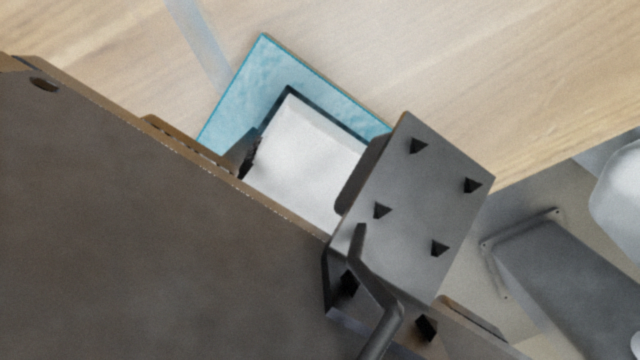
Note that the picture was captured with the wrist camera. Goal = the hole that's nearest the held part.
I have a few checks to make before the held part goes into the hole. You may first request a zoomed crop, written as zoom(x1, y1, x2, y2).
zoom(170, 20, 470, 320)
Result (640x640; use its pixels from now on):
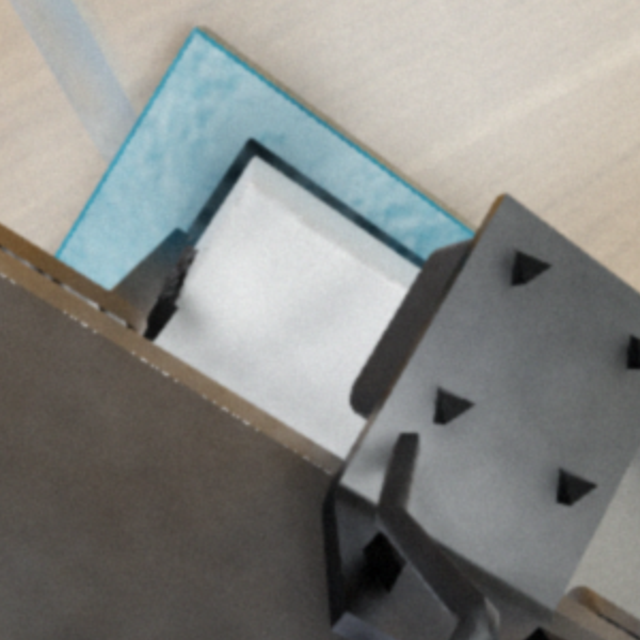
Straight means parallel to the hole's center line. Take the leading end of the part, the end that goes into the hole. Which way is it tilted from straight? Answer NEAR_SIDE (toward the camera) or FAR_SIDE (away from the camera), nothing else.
FAR_SIDE
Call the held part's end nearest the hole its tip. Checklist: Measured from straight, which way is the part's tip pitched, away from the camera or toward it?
The tip is pitched 4° away from the camera.
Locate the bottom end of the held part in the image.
[288, 321]
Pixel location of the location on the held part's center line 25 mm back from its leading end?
[291, 349]
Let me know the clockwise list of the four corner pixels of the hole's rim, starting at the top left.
[250, 136], [453, 280], [312, 456], [115, 338]
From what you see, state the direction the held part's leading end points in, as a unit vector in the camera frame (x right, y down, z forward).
[-0.07, -0.30, 0.95]
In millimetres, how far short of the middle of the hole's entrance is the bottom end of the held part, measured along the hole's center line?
8.8 mm
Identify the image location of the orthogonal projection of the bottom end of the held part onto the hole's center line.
[283, 320]
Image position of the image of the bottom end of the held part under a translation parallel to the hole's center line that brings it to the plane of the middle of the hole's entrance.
[288, 310]
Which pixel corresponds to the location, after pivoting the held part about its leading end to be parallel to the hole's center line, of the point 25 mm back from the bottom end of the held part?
[289, 356]
